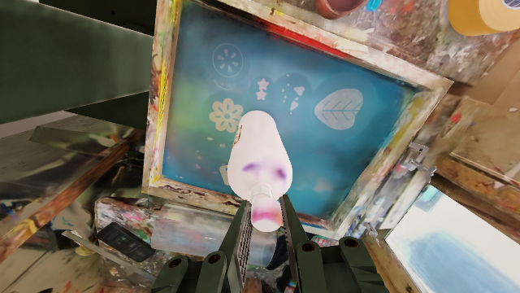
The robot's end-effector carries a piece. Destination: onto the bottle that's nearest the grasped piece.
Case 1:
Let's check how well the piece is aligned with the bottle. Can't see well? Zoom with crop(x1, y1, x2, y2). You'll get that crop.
crop(230, 140, 330, 240)
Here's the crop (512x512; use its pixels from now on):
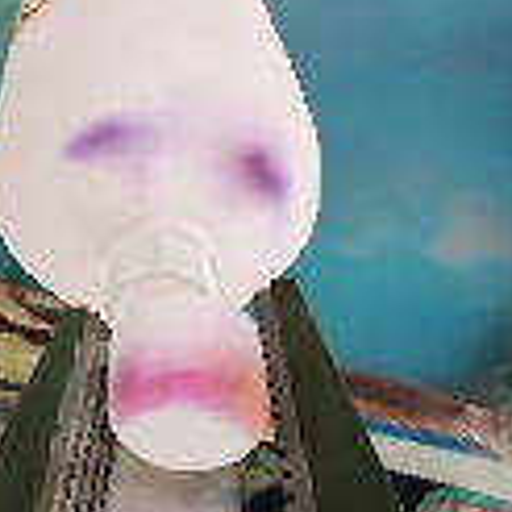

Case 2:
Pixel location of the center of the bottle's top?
(161, 315)

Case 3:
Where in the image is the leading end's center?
(186, 349)

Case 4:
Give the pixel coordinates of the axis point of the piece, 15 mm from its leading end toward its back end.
(190, 417)

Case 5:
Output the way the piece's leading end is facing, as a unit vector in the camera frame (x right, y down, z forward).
[-0.01, -0.44, 0.90]

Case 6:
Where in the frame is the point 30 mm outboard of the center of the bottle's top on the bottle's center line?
(166, 440)

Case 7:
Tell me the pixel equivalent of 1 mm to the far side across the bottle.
4.0

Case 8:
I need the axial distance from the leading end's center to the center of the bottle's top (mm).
14.5 mm

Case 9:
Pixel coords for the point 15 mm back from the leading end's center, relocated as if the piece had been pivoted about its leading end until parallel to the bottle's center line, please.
(191, 416)

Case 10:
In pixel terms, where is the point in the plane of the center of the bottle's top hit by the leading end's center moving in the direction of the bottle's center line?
(182, 295)

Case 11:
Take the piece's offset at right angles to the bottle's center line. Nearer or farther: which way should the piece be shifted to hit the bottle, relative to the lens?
Farther

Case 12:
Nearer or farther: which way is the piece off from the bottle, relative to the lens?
Nearer
